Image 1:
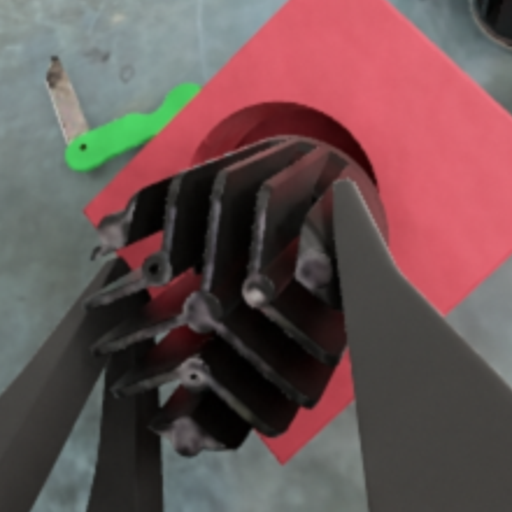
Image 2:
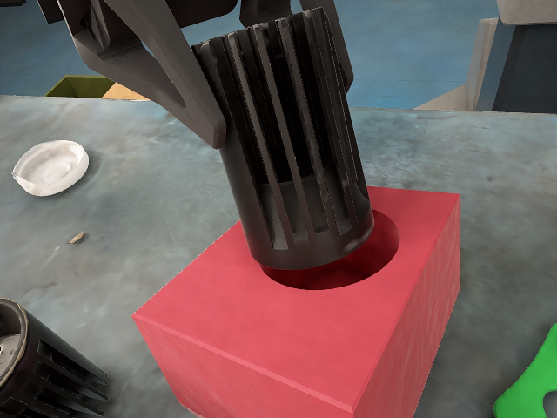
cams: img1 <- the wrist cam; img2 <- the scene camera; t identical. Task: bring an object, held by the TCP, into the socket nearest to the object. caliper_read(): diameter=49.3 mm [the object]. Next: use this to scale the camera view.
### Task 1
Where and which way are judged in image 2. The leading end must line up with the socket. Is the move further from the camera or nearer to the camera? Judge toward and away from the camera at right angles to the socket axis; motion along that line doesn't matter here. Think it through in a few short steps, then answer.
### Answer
Image 2: leading end at (310, 231), socket at (326, 241)
Image 1: leading end at (291, 232), socket at (277, 202)
Let g be the gap along the axis, d the offset away from image 2's camera, and s the offset to the right in image 2
s ≈ -5.3 mm
In image 2 it looks 5.0 mm out along the axis: 0.82 g + 0.57 d + 0.01 s = 5.0
In image 1 it looks 8.1 mm across the axis (down is positive): 0.88 d - 0.47 s = 8.1
Solving: g = 1.7 mm, d = 6.4 mm
=> Nearer
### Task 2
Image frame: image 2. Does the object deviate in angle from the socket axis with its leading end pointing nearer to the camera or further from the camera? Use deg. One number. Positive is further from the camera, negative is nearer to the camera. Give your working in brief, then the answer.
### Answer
If it were straight, the object would be seen about 57° from end-on
It's seen about 60° from end-on
Its tail end leans 60 - 57 = 3° further from the camera, so its leading end points nearer to the camera
=> -3
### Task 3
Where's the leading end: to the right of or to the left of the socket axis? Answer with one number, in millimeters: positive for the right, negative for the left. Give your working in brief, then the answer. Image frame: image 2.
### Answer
Leading end at (310, 231), socket at (326, 241)
Gap along the axis ≈ 1.7 mm
Pushed straight in, it lands at (310, 235)
Its miss has a component of 13.8 px to the left
Scale that way ≈ 2.62 px/mm
Offset = 13.8 / 2.62 = 5.3 mm
=> -5.3
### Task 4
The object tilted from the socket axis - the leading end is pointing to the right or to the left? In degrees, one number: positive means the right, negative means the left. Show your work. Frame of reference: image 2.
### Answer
Leading end at (310, 231)
50 mm back along its center line: (277, 105)
If it were straight, that would be at (282, 106)
The difference has a component of 5.2 px to the left
At about 3.02 px/mm, that's 5.2 / 3.02 = 1.7 mm
Its tail end leans asin(1.7 / 50) = 2° that way, so its leading end points to the right
=> 2
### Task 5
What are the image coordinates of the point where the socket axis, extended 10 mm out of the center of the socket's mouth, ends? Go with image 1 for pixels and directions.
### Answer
(268, 205)
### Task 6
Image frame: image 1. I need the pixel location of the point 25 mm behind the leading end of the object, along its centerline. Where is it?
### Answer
(270, 250)
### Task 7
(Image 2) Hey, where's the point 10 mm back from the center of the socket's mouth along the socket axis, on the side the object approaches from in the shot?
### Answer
(321, 219)
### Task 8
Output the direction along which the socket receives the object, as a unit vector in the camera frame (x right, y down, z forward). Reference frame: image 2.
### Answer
[0.22, 0.85, 0.48]
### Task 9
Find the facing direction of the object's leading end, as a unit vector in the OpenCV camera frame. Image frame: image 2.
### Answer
[0.26, 0.87, 0.43]
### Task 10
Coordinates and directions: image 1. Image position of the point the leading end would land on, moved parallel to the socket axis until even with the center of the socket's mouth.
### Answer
(292, 231)
